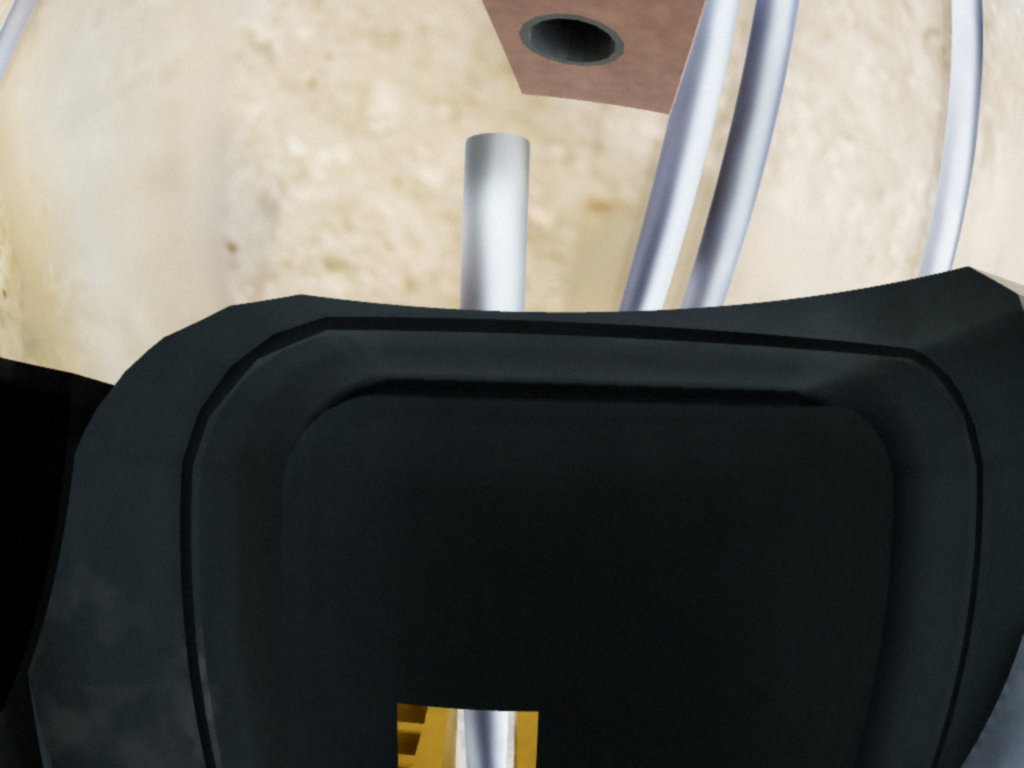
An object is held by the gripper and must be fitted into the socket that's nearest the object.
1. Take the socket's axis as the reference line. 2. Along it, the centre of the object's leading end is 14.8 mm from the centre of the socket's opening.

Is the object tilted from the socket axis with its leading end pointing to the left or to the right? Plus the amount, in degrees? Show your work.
Leading end at x=497, y=142
50 mm back along its center line: x=489, y=420
If it were straight, that would be at x=452, y=418
The difference has a component of 37.2 px to the right
At about 5.53 px/mm, that's 37.2 / 5.53 = 6.7 mm
Its back end leans asin(6.7 / 50) = 8° that way, so its leading end points to the left
So: Left, 8°
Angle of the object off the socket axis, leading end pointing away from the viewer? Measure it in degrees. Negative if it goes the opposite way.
-1
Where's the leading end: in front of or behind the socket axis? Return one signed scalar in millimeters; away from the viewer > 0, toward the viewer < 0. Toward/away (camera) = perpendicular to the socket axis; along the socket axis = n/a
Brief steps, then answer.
Leading end at x=497, y=142, socket at x=571, y=41
Gap along the axis ≈ 14.8 mm
Pushed straight in, it lands at x=511, y=70
Its miss has a component of 38.6 px away from the viewer
Scale that way ≈ 2.63 px/mm
Offset = 38.6 / 2.63 = 14.7 mm
So: 14.7
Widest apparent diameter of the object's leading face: 65 px
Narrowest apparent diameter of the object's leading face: 18 px
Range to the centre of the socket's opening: 8.1 cm
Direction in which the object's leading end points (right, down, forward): [0.03, -0.98, -0.20]
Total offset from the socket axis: 17.1 mm
